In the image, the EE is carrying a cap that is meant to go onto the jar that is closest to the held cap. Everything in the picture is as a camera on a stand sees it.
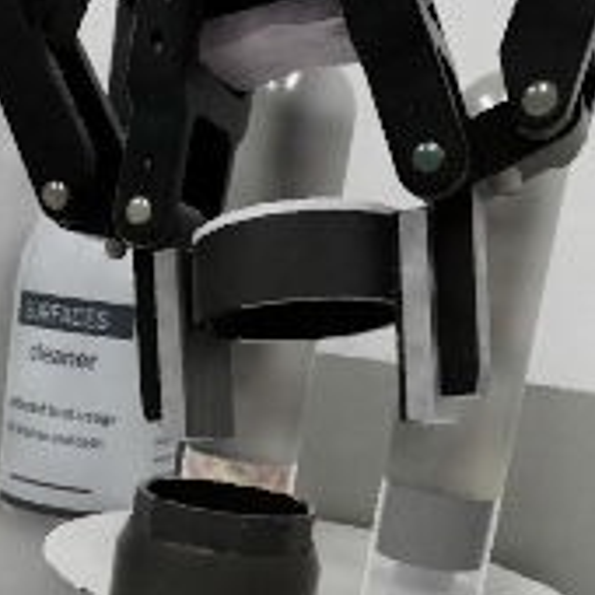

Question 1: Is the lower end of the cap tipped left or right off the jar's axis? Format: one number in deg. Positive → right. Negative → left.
11

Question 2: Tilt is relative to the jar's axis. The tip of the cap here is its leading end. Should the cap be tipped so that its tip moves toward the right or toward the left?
Its tip should move toward the left.

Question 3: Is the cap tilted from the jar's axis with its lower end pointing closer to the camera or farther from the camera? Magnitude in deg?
closer, 12°

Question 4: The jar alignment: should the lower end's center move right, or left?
left

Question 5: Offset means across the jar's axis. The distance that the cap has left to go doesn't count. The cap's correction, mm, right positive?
-9.8 mm

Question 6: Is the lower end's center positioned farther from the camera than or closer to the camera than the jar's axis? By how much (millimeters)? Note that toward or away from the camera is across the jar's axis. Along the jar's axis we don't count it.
Hard to tell from this view: probably between 0.0 mm and 16.0 mm farther. I'd look again from closer, or from another side.
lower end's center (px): [304, 321]
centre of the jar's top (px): [226, 496]
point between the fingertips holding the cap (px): [310, 447]
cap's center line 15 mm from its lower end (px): [301, 242]
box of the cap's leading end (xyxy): [195, 296, 416, 342]
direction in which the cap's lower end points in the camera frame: [0.04, 1.00, 0.00]
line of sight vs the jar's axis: 80°
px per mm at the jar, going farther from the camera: 0.9
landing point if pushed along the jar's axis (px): [276, 502]
